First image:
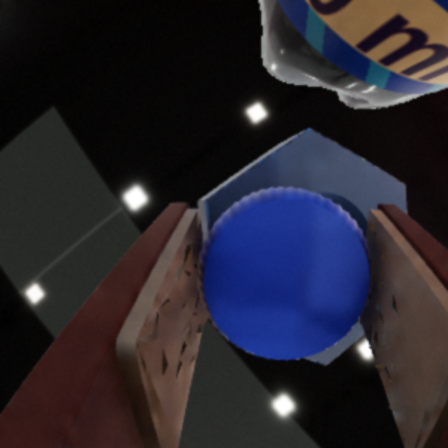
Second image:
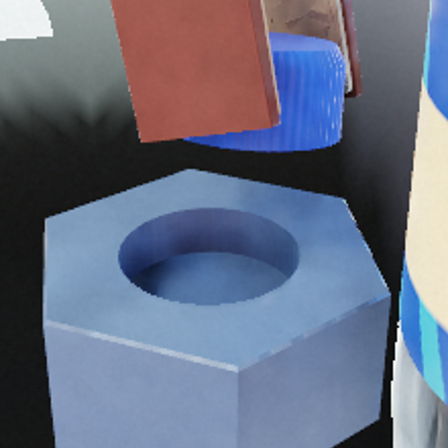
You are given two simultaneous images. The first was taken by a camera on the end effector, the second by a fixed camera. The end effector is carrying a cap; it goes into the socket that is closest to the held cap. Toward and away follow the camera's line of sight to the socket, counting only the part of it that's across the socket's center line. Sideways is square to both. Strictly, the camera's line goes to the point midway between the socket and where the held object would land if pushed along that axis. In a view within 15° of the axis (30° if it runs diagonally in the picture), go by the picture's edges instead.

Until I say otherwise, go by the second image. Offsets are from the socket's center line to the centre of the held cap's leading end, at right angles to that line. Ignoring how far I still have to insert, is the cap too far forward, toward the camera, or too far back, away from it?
It's too far back.
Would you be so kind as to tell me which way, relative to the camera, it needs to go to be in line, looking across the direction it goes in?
Toward the camera
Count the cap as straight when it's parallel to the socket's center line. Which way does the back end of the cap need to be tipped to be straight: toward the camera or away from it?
The back end needs to be tipped toward the camera.
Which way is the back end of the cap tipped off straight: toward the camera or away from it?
The back end is tipped away from the camera.
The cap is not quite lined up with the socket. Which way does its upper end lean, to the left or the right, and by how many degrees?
To the right, 2°
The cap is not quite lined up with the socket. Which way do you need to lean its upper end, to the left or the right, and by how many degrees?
To the left, 2°
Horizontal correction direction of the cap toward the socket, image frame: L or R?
L
